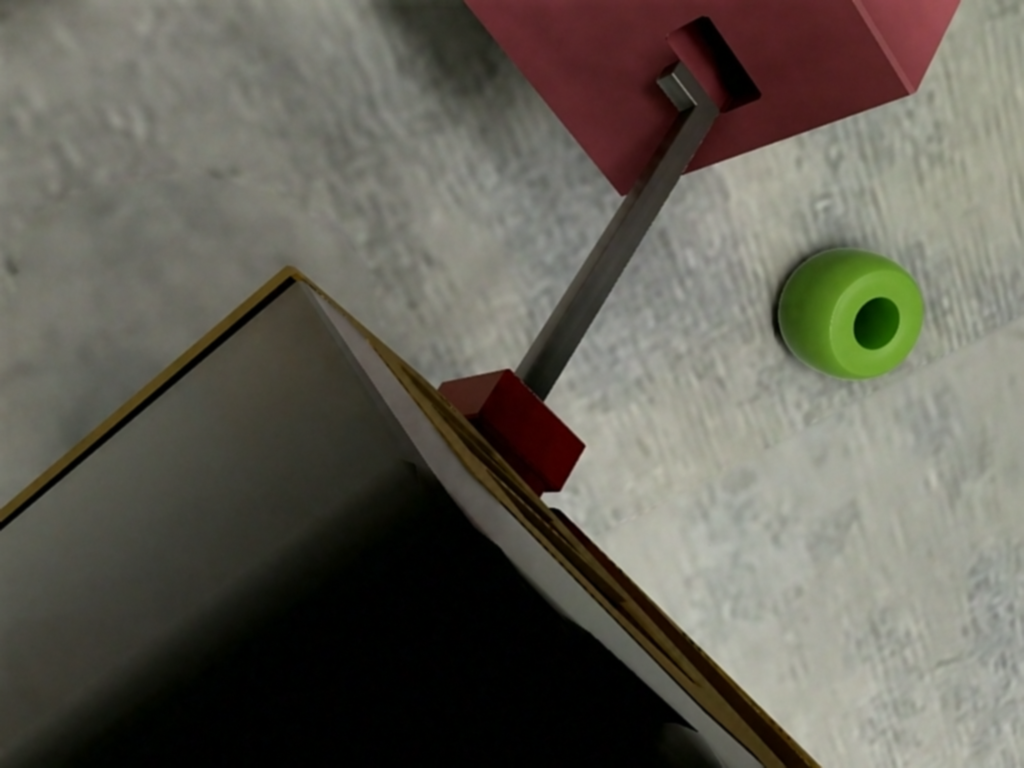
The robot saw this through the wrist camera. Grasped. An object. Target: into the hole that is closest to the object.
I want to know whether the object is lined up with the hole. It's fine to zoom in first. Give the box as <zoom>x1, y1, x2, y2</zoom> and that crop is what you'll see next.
<zoom>480, 0, 850, 370</zoom>
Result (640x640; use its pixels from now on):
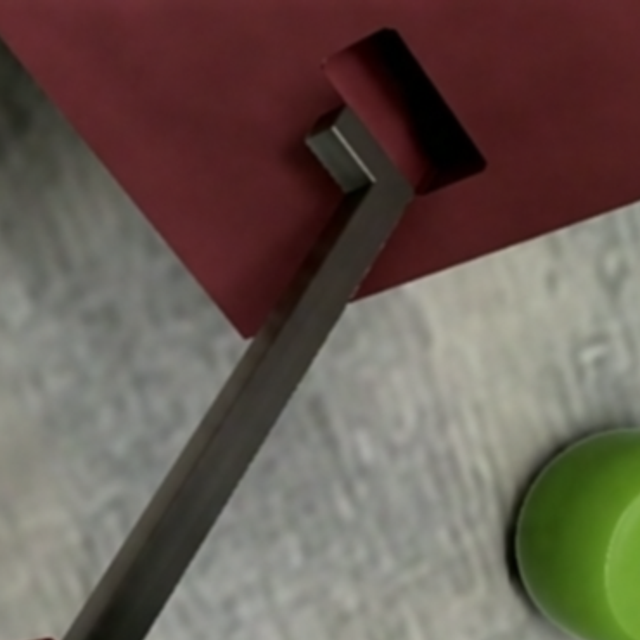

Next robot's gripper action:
Move the object 4.2 mm toward the viewer. Then push it straight in.

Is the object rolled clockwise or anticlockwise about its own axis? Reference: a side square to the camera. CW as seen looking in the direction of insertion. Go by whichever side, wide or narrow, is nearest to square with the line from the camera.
Clockwise
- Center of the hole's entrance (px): [403, 115]
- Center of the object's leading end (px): [368, 153]
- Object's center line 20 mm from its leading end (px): [249, 341]
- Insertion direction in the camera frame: [0.48, -0.75, 0.46]
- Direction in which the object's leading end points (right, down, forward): [0.48, -0.75, 0.45]
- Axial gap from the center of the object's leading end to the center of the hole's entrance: 0.4 mm
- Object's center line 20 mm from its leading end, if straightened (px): [247, 338]
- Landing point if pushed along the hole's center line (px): [371, 149]
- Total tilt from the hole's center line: 1 degree
